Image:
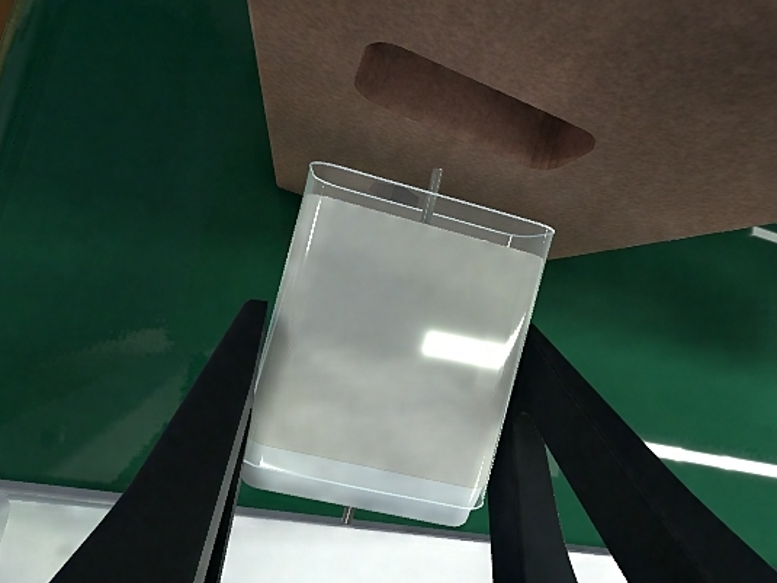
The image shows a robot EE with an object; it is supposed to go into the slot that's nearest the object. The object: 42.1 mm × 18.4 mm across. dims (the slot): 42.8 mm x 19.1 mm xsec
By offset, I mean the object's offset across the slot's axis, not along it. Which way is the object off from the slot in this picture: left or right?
left

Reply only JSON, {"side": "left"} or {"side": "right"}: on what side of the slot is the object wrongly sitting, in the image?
{"side": "left"}

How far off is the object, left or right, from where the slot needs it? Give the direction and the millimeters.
2.9 mm left

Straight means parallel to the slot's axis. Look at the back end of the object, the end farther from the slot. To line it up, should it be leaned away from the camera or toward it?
Toward it

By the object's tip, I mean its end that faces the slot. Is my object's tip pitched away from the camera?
No.

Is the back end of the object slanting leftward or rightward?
It slants rightward.

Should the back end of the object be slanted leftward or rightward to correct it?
It should be slanted leftward.

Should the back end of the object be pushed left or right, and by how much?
Left, 2°
